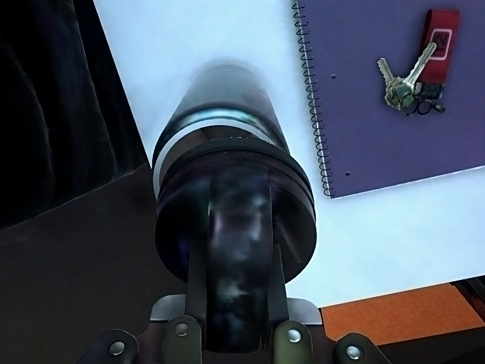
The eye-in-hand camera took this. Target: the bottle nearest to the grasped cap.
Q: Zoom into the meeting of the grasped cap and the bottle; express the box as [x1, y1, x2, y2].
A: [120, 40, 410, 330]
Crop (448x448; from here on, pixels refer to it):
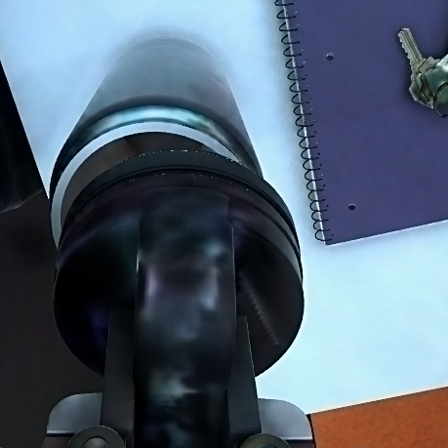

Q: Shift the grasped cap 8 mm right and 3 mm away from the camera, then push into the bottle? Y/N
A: No. That move goes the wrong way. Tilt the grasped cap's back end 13° towards the camera, pivoting on its leading end. Move the grasped cap 8 mm left and 3 mm away from the camera. Then push it straight in.

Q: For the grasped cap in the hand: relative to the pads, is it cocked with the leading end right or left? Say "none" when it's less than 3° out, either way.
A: none
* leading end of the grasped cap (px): [179, 237]
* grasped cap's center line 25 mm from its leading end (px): [178, 287]
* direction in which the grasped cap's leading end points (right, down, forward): [-0.01, -0.59, 0.81]

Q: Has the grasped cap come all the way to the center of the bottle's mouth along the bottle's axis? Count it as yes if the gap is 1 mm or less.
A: no
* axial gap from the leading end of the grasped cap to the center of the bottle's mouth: 18 mm
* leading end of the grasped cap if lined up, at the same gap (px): [154, 245]
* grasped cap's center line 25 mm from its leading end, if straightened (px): [179, 271]
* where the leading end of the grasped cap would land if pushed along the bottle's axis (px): [179, 217]
